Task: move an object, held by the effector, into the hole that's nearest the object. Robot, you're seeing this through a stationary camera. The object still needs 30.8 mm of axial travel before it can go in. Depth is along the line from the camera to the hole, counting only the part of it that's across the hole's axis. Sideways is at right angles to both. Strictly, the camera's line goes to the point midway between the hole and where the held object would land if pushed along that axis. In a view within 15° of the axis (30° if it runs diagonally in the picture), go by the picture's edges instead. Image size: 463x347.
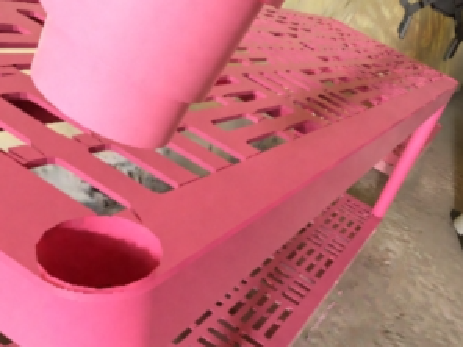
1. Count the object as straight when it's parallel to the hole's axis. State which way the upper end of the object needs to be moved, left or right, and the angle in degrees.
Left, 19.2 degrees
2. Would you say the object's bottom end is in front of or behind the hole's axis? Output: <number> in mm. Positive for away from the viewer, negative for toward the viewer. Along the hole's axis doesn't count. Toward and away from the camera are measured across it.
-3.4
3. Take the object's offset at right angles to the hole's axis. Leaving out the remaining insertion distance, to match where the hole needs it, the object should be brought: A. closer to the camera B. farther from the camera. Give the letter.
B
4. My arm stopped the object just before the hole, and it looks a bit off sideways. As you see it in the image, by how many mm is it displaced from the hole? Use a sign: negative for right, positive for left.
-1.1 mm
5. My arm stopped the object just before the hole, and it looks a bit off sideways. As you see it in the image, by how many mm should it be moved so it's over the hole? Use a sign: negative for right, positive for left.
+1.1 mm
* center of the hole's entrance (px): (103, 249)
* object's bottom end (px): (108, 105)
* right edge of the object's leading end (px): (170, 134)
